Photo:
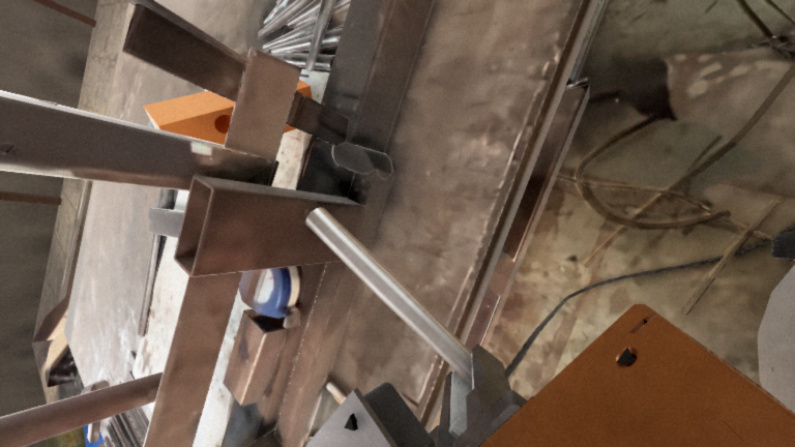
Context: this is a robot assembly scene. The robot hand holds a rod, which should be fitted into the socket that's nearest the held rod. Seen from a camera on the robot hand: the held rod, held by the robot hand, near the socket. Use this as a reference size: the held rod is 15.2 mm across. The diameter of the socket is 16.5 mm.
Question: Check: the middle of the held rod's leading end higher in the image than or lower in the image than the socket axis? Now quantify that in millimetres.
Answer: lower, 6.4 mm

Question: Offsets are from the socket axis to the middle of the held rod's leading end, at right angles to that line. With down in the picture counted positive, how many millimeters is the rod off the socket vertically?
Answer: 6.4 mm

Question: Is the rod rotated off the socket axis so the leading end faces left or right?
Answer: left

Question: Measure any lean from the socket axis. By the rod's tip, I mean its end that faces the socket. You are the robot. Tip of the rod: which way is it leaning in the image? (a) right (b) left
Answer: b

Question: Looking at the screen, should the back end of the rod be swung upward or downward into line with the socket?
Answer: upward

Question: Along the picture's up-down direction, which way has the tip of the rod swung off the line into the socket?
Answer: Upward

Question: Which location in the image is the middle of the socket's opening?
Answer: (225, 124)

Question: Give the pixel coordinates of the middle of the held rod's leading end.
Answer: (314, 215)

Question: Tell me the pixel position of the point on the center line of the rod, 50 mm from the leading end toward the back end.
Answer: (367, 266)

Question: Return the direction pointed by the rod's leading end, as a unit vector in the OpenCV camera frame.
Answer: [-0.71, -0.62, 0.33]

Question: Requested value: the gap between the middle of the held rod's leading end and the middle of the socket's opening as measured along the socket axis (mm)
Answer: 140.1 mm

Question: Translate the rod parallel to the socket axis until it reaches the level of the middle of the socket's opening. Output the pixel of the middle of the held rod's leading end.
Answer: (227, 131)

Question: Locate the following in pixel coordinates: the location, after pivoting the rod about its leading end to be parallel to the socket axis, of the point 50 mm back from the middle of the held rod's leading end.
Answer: (362, 262)

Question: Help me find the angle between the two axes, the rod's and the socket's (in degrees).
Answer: 11°
